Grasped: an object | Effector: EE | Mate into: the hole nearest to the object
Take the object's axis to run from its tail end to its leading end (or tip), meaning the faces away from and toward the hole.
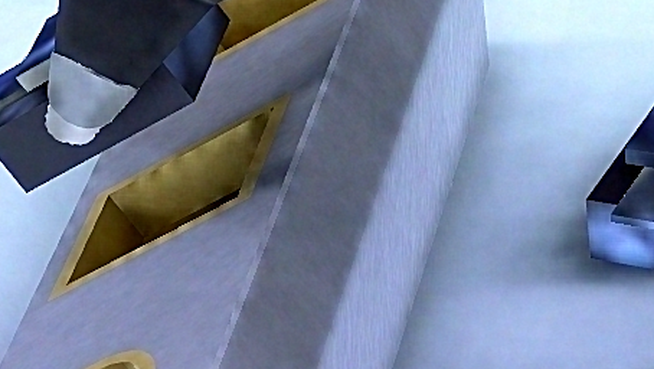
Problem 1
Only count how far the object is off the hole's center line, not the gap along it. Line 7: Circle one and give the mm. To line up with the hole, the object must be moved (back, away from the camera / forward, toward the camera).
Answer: Back, away from the camera, 4 mm

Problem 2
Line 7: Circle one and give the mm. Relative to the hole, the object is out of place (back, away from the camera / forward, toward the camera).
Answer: Forward, toward the camera, 4 mm

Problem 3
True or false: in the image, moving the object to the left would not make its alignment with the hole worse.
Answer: True

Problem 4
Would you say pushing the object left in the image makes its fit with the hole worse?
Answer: No

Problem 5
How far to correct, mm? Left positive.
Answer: 3 mm
